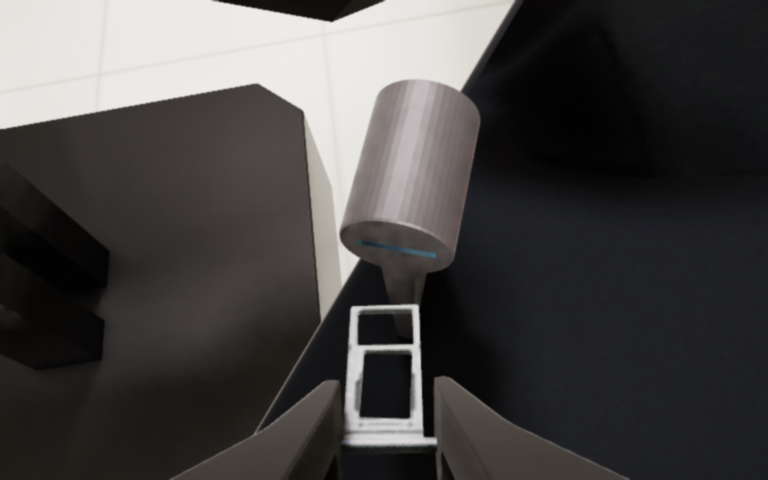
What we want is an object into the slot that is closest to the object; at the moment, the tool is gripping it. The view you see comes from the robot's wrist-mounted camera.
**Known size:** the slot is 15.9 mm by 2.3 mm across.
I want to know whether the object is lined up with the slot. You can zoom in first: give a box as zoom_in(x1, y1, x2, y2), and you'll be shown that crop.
zoom_in(270, 180, 570, 480)
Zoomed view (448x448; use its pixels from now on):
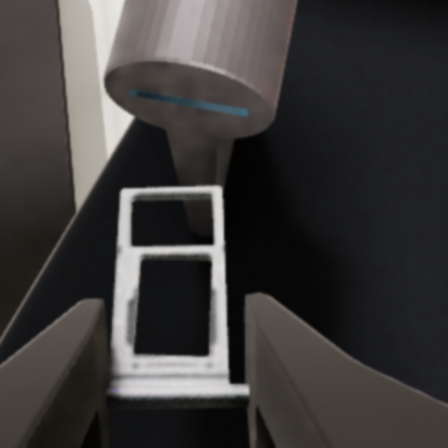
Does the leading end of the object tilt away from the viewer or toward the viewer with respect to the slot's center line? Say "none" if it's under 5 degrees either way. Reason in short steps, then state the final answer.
If it were straight, the object would be seen about 72° from end-on
It's seen about 54° from end-on
Its rear end leans 72 - 54 = 18° toward the viewer, so its leading end points away from the viewer
Answer: Away
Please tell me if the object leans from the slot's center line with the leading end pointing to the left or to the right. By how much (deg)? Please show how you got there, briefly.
Leading end at [171, 188]
30 mm back along its center line: [171, 384]
If it were straight, that would be at [122, 398]
The difference has a component of 43.0 px to the right
At about 7.78 px/mm, that's 43.0 / 7.78 = 5.5 mm
Its rear end leans asin(5.5 / 30) = 11° that way, so its leading end points to the left
Answer: 11 degrees left
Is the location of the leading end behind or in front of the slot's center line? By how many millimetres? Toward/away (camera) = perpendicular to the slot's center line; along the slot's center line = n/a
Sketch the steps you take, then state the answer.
Leading end at [171, 188], slot at [187, 102]
Gap along the axis ≈ 14.0 mm
Pushed straight in, it lands at [191, 102]
Its miss has a component of 1.2 px toward the viewer
Scale that way ≈ 2.64 px/mm
Offset = 1.2 / 2.64 = 0.5 mm
Answer: 0.5 mm in front
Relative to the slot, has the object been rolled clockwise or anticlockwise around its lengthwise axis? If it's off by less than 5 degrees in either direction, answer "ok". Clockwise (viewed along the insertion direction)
ok
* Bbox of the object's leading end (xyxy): [120, 185, 221, 191]
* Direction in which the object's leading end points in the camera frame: [0.00, -0.75, 0.66]
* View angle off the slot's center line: 67 degrees
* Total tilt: 21 degrees
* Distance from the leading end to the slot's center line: 0.7 mm
